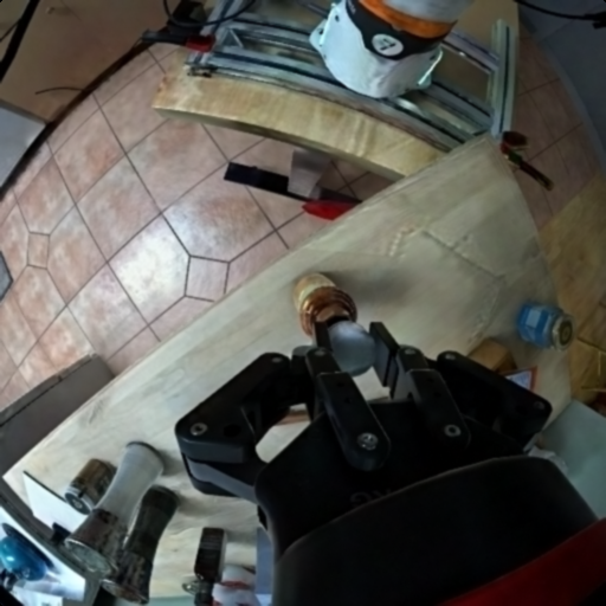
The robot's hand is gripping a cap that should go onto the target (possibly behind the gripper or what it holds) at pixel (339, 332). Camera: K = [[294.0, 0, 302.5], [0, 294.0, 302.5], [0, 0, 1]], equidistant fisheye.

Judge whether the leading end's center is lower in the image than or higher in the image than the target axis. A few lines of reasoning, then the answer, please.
Leading end at (345, 345), target at (339, 332)
Gap along the axis ≈ 4.8 mm
Pushed straight on, it lands at (344, 342)
Its miss has a component of 10.8 px down in the image
Scale that way ≈ 1.56 px/mm
Offset = 10.8 / 1.56 = 6.9 mm
Answer: Lower

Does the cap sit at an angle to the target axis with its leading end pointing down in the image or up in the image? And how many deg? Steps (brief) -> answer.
Leading end at (345, 345)
20 mm back along its center line: (352, 353)
If it were straight, that would be at (353, 357)
The difference has a component of 3.6 px up in the image
At about 1.75 px/mm, that's 3.6 / 1.75 = 2.1 mm
Its rear end leans asin(2.1 / 20) = 6° that way, so its leading end points down in the image
Answer: 6° down

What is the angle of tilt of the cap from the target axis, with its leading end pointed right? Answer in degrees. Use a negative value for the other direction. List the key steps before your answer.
Leading end at (345, 345)
20 mm back along its center line: (352, 353)
If it were straight, that would be at (353, 357)
The difference has a component of 1.2 px left
At about 1.82 px/mm, that's 1.2 / 1.82 = 0.7 mm
Its rear end leans asin(0.7 / 20) = 2° that way, so its leading end points right
Answer: 2
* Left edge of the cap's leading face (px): (321, 345)
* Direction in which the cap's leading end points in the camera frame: [-0.04, -0.09, 1.00]
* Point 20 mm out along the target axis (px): (346, 342)
